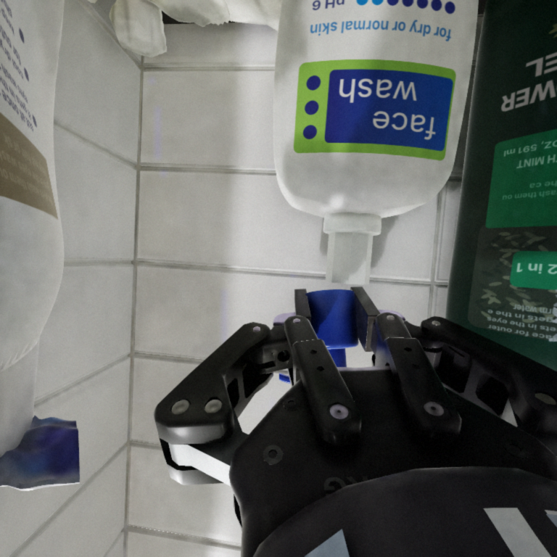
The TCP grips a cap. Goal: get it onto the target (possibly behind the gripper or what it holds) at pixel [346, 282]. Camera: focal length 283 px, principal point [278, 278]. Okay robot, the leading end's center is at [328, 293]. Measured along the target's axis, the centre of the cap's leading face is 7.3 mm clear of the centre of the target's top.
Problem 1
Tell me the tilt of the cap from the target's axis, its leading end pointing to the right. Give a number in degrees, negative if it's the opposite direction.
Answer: -9

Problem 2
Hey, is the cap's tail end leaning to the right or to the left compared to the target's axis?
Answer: right

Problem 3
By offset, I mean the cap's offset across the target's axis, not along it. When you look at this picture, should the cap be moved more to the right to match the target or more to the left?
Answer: right

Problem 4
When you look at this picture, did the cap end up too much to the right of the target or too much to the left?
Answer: left

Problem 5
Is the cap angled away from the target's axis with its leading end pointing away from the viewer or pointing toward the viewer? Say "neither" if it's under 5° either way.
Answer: away

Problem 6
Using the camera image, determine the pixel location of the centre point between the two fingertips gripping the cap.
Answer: [327, 302]

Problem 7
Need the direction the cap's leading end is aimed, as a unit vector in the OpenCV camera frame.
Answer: [-0.03, -0.98, 0.21]

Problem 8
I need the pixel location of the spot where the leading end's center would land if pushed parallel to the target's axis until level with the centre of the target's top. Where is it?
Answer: [329, 281]

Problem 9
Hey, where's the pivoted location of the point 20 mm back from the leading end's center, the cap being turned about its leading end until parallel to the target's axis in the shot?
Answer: [326, 326]
